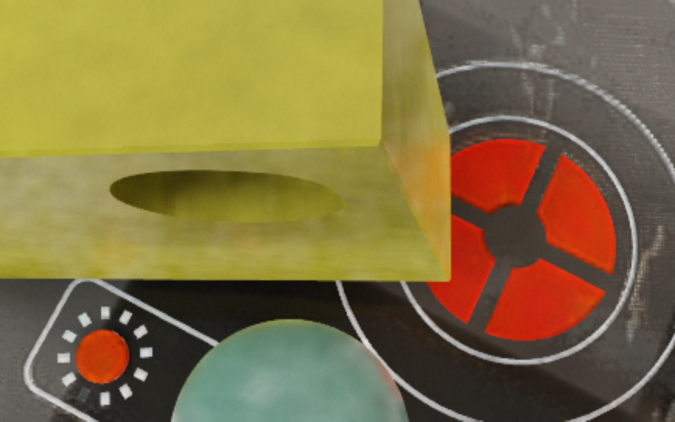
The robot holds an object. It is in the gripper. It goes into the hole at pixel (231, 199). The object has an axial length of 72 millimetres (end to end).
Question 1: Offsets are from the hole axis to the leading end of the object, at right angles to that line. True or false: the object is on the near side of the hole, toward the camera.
True
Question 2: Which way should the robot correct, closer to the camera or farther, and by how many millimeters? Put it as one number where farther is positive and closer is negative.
+19.0 mm
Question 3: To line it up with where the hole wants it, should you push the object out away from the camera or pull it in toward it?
Push out
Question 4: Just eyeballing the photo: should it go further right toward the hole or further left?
It should go further left.
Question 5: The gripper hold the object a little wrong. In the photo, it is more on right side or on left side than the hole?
Right side
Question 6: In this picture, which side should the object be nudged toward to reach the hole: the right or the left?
It should be nudged toward the left.
